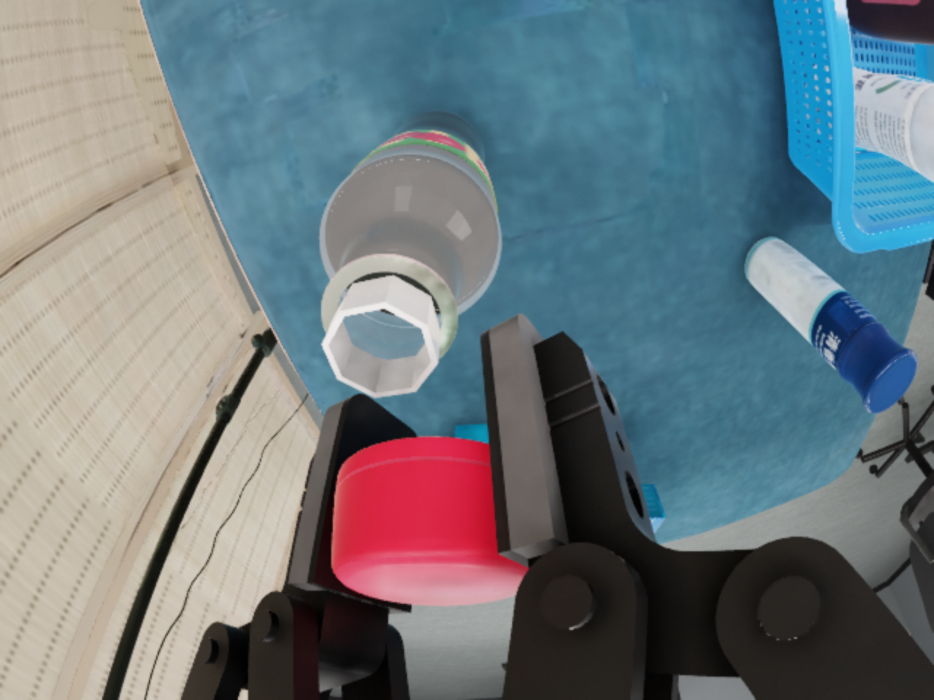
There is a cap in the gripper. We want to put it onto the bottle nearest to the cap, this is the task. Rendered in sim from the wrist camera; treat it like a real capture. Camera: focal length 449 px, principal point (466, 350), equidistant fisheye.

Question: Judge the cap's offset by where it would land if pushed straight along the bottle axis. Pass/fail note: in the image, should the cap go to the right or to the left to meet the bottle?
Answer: To the left
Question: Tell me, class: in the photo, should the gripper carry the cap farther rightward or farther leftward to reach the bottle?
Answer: It should carry it farther leftward.
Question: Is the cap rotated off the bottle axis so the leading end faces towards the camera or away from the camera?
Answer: Towards
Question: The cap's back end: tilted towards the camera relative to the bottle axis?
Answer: No
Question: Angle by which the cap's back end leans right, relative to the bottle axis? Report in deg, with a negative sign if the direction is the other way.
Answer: 3
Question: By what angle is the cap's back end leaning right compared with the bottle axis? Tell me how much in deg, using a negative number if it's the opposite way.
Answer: 3
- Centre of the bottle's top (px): (379, 353)
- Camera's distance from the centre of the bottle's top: 9.6 cm
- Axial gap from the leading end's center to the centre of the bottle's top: 34.1 mm
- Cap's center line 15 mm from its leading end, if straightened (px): (433, 575)
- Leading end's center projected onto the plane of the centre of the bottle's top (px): (444, 358)
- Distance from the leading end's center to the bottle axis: 13.9 mm
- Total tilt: 11°
